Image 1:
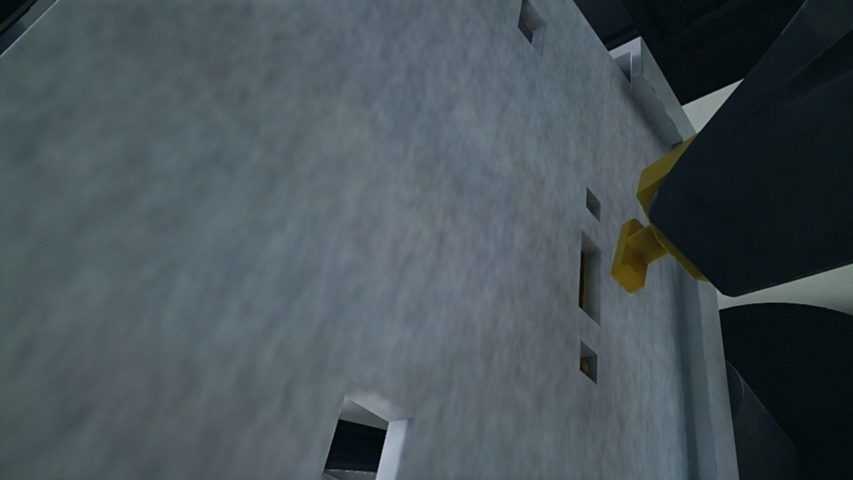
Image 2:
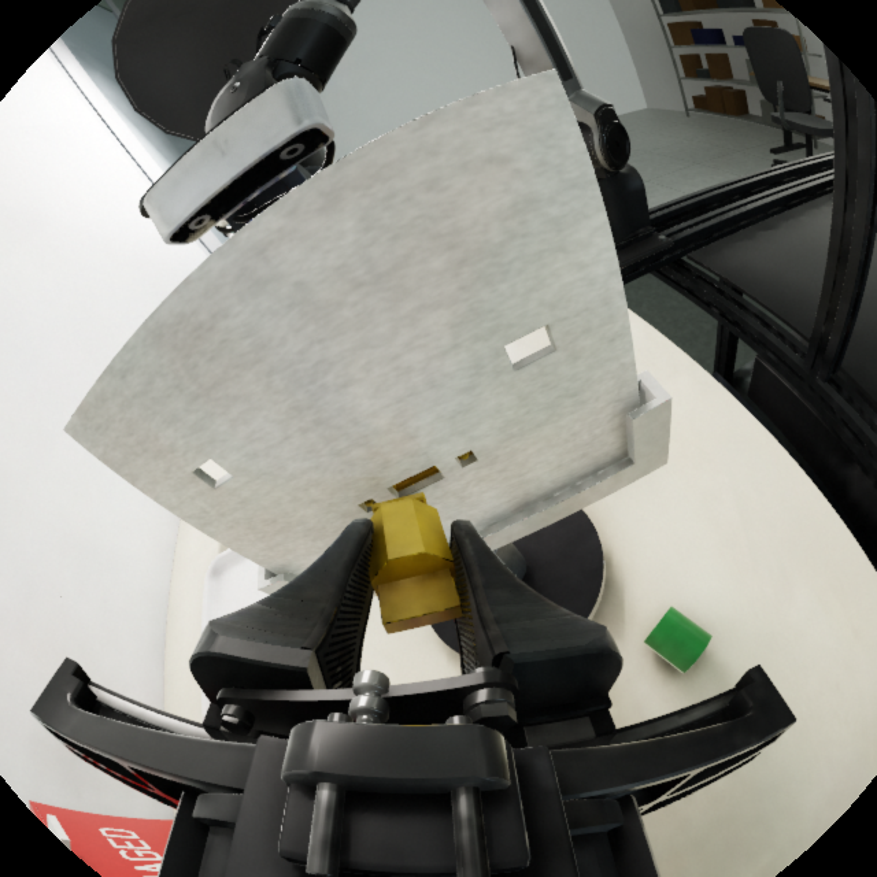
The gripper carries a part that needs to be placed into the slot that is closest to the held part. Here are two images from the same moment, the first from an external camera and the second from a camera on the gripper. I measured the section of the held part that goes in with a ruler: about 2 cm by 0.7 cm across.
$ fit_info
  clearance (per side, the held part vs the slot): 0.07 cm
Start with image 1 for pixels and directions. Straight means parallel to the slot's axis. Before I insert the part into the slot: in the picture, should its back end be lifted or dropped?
Dropped
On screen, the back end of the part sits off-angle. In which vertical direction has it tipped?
Up
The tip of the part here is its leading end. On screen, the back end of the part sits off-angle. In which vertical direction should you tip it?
Down
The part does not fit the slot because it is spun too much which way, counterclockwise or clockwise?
clockwise
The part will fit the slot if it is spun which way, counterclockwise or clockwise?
counterclockwise
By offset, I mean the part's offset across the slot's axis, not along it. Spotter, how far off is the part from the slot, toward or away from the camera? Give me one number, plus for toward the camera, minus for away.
+9.5 mm
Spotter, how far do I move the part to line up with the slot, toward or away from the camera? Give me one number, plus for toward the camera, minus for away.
-9.5 mm
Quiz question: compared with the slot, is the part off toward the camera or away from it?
Toward it
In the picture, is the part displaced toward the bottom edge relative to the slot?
No
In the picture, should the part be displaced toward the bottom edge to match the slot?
Yes
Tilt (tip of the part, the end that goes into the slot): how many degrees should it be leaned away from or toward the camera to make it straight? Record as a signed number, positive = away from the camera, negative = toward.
-5°
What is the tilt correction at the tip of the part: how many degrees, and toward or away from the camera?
5° toward the camera
